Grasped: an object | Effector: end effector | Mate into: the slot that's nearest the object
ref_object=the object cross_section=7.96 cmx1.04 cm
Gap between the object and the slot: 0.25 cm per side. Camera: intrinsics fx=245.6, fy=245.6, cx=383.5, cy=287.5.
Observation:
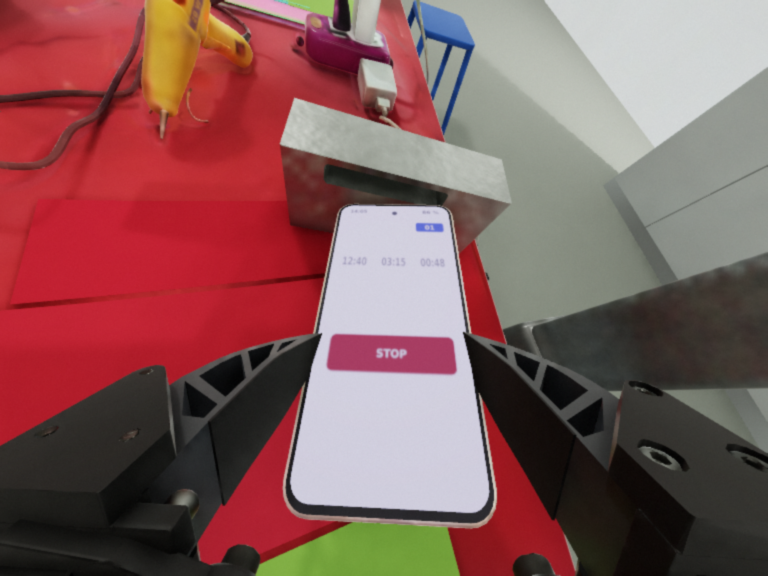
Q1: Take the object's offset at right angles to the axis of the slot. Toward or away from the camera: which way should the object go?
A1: Toward the camera

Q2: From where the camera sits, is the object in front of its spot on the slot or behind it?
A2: behind

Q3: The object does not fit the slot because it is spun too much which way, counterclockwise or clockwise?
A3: counterclockwise

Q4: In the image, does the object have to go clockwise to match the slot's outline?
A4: Yes.

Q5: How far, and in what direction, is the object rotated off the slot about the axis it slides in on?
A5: 16 degrees counterclockwise

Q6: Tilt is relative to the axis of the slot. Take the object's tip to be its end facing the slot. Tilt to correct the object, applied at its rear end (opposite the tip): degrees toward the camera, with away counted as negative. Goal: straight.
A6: -8°

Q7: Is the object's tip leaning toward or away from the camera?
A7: It's leaning away from the camera.

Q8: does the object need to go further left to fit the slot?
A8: yes
